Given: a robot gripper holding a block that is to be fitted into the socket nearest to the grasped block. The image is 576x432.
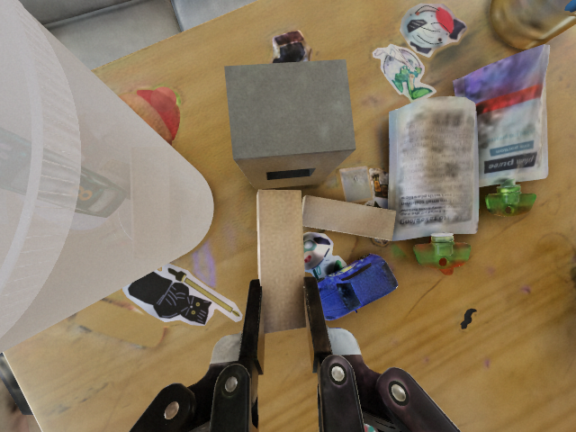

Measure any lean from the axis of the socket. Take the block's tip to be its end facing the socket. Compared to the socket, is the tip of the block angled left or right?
Right.

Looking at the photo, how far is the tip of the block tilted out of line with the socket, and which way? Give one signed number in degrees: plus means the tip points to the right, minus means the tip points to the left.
3.8°

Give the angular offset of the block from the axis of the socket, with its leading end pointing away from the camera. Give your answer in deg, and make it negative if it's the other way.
3.6

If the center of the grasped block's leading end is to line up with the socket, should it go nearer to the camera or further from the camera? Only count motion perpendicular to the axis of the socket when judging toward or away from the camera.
Further

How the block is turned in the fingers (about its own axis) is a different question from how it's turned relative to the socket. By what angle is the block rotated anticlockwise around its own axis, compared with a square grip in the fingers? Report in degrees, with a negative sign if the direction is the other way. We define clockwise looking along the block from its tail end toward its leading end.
-12.2

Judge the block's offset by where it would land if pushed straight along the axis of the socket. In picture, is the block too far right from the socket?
No

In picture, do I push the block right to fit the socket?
Yes

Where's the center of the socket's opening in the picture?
(289, 174)

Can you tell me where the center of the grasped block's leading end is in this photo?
(278, 192)

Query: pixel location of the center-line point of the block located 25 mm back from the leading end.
(279, 234)

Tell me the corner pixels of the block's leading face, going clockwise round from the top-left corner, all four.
(258, 189), (301, 190), (294, 195), (256, 194)

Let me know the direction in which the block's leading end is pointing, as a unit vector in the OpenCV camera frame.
[-0.04, -1.00, 0.09]

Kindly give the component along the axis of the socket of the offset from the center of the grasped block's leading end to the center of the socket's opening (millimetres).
12.1

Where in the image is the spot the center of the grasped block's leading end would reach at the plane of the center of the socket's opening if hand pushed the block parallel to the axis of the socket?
(276, 172)

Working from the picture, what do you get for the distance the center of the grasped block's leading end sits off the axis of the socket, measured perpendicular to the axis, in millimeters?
11.8
